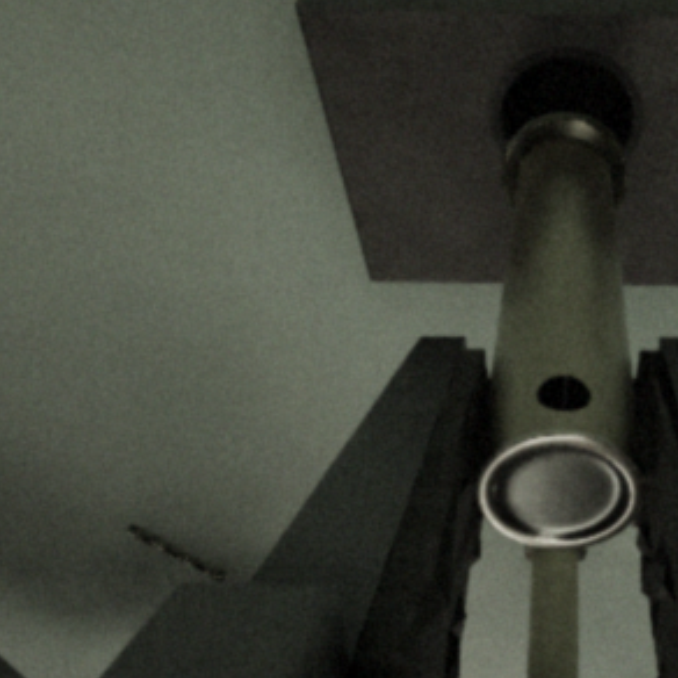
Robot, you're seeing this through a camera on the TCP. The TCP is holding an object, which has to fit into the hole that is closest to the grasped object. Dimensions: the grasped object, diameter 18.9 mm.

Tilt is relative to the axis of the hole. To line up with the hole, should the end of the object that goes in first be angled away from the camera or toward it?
toward

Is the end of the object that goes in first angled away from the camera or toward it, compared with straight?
away
